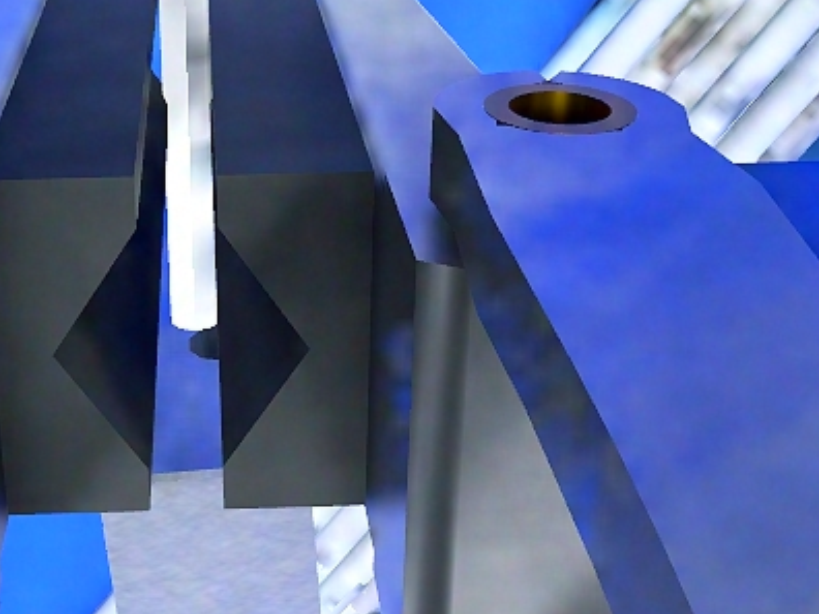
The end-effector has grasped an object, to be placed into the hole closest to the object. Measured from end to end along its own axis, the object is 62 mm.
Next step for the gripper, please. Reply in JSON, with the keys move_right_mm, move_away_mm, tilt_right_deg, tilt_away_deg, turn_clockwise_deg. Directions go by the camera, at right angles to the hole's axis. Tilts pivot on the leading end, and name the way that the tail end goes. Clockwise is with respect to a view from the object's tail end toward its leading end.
{"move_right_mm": 2.6, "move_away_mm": 0.3, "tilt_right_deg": -4, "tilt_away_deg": -2, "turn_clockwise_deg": 0}
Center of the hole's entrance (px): (223,341)
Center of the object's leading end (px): (195,318)
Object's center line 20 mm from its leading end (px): (188,131)
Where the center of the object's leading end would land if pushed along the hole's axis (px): (198,345)
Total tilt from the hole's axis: 4°
